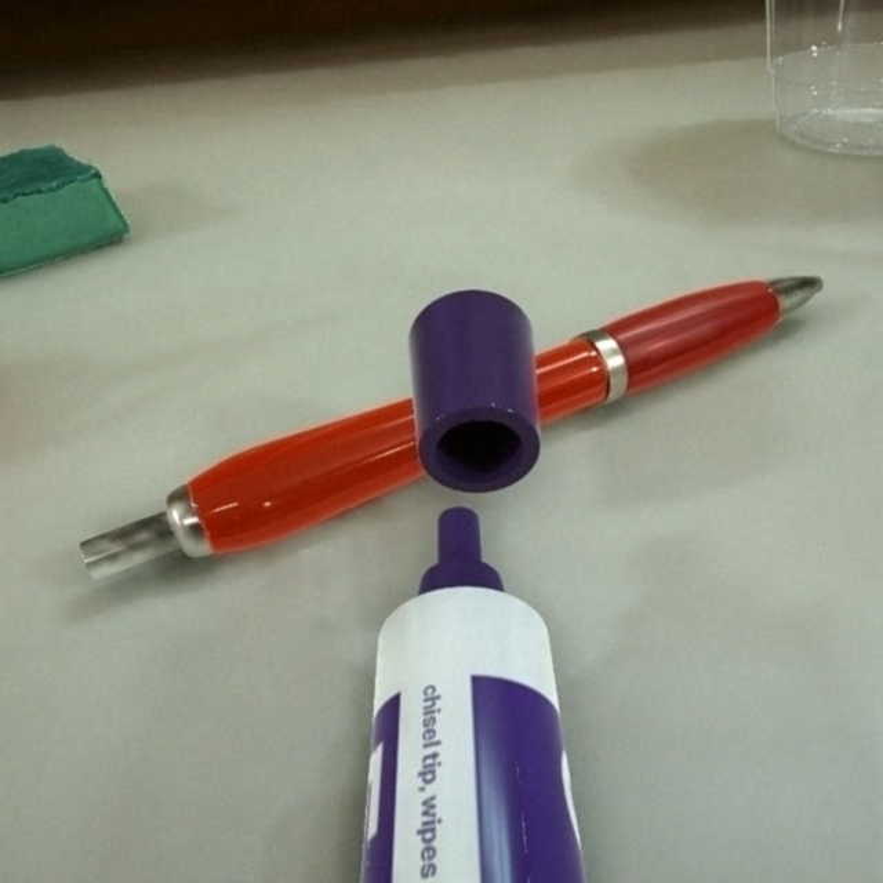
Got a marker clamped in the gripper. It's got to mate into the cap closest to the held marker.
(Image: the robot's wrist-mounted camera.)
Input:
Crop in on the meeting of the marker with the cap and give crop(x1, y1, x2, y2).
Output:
crop(220, 370, 700, 850)
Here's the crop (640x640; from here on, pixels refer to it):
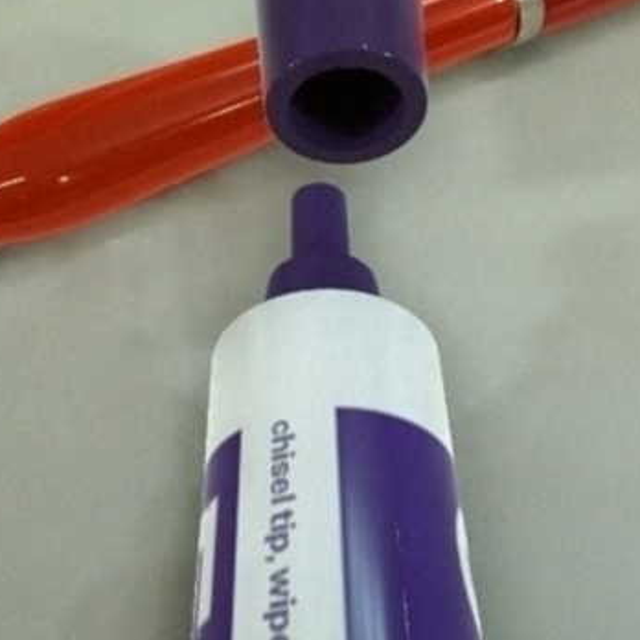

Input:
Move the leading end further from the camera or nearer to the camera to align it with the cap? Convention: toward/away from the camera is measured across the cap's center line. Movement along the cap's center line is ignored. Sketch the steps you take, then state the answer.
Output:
Leading end at [318, 187], cap at [346, 111]
Gap along the axis ≈ 7.8 mm
Pushed straight in, it lands at [315, 127]
Its miss has a component of 14.0 px further from the camera
Scale that way ≈ 7.4 px/mm
Offset = 14.0 / 7.4 = 1.9 mm
=> nearer

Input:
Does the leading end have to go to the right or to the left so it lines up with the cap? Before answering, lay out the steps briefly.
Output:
Leading end at [318, 187], cap at [346, 111]
Gap along the axis ≈ 7.8 mm
Pushed straight in, it lands at [315, 127]
Its miss has a component of 31.9 px to the left
Scale that way ≈ 10.44 px/mm
Offset = 31.9 / 10.44 = 3.1 mm
=> right

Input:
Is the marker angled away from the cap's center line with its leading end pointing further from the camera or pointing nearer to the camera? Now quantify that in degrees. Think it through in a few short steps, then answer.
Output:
If it were straight, the marker would be seen about 49° from end-on
It's seen about 43° from end-on
Its back end leans 49 - 43 = 6° nearer to the camera, so its leading end points further from the camera
=> further, 6°

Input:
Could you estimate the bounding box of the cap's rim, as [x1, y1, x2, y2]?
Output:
[287, 67, 405, 151]

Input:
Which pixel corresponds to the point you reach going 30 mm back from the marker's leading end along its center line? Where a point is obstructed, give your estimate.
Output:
[330, 498]

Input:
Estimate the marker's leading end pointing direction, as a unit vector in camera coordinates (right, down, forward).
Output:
[-0.01, -0.61, 0.79]
